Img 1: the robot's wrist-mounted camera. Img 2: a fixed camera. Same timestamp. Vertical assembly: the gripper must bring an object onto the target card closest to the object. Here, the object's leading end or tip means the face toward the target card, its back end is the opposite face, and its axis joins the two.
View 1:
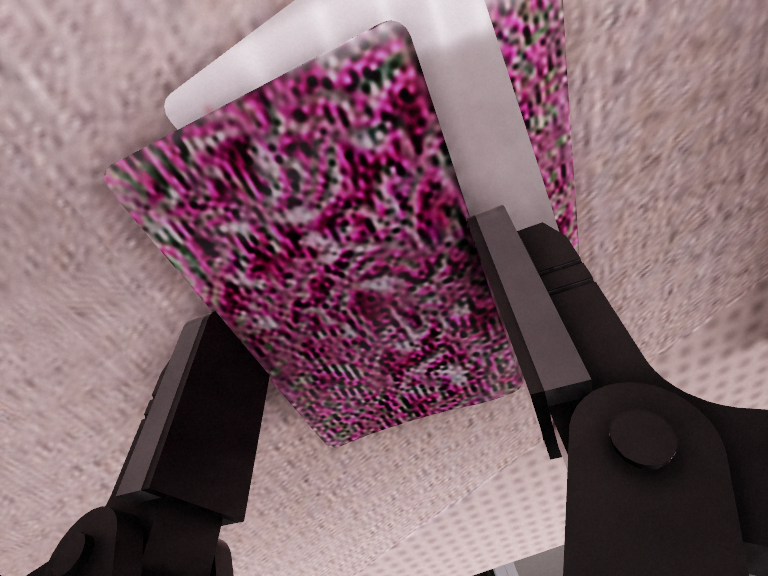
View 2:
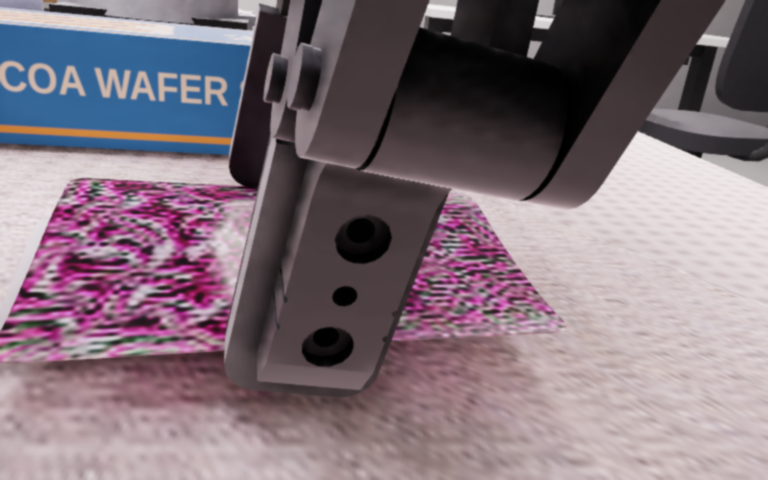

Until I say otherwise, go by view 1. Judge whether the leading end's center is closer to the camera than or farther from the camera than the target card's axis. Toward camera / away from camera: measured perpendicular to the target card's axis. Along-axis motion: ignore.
Farther
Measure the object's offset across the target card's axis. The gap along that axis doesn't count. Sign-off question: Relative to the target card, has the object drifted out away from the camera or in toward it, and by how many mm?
Out away from the camera, 10.5 mm
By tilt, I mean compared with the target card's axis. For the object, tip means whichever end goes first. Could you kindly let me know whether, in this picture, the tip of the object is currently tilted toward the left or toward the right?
The tip is tilted toward the right.
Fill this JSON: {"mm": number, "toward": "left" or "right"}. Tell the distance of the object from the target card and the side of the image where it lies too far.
{"mm": 17.5, "toward": "left"}
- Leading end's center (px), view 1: [356, 299]
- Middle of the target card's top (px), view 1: [413, 217]
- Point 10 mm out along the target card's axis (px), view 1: [424, 236]
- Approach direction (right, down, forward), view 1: [-0.15, -0.53, 0.83]
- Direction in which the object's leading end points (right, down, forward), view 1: [-0.02, -0.57, 0.82]
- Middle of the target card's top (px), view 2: [244, 257]
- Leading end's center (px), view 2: [290, 257]
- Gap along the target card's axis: 8.3 mm
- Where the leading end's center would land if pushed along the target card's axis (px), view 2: [288, 296]
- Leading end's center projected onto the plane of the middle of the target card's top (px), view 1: [353, 279]
